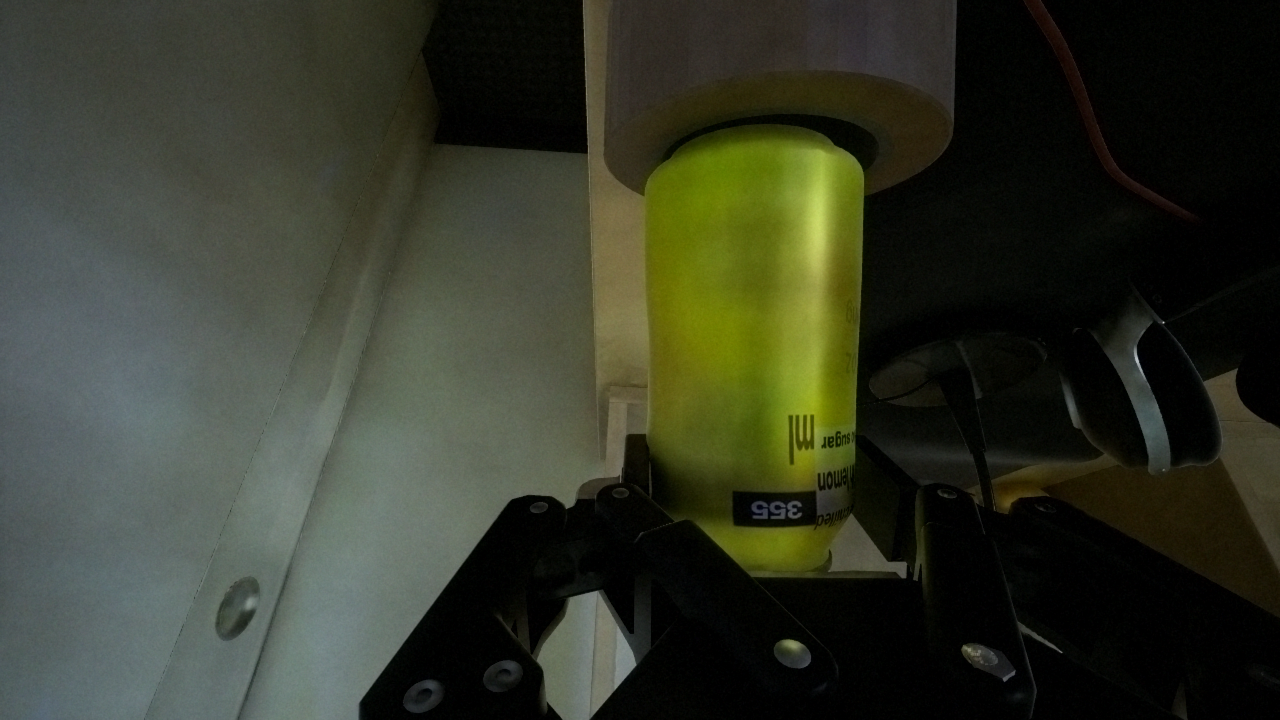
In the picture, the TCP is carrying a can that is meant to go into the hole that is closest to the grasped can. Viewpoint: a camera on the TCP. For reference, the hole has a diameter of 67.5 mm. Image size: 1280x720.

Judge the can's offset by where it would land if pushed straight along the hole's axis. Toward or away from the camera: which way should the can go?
Away from the camera
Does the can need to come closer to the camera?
No.
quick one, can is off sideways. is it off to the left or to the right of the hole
to the left
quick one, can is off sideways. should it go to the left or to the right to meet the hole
to the right
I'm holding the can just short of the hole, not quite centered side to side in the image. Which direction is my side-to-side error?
Leftward.
